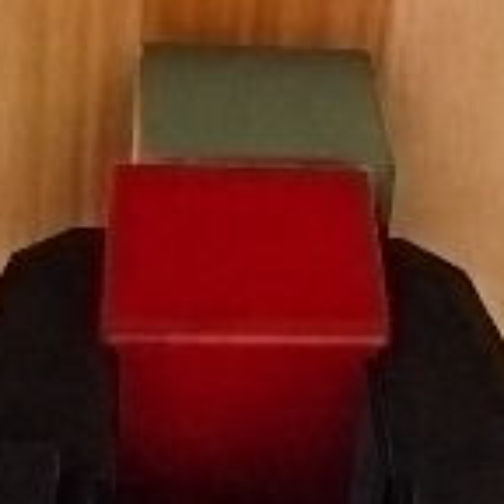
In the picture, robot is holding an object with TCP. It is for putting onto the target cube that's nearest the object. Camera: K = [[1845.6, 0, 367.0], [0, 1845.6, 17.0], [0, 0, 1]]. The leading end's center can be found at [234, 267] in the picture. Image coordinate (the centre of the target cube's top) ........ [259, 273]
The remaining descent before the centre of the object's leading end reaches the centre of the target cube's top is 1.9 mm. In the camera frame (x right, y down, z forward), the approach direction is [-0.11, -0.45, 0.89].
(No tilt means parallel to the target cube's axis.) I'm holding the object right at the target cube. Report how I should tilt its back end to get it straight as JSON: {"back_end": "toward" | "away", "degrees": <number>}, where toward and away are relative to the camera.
{"back_end": "toward", "degrees": 3}

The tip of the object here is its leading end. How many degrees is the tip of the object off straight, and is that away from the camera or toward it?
3°, toward the camera

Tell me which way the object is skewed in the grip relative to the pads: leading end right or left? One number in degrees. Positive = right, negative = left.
-1

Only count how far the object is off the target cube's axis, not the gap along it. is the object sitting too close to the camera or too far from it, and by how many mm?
too close to the camera, 2.4 mm

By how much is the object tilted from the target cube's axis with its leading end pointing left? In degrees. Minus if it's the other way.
-2
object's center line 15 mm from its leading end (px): [236, 355]
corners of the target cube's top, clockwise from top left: [135, 156], [399, 163], [373, 380], [125, 377]
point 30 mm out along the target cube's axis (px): [275, 443]
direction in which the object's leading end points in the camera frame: [-0.08, -0.51, 0.86]
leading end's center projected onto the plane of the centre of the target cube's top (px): [233, 258]
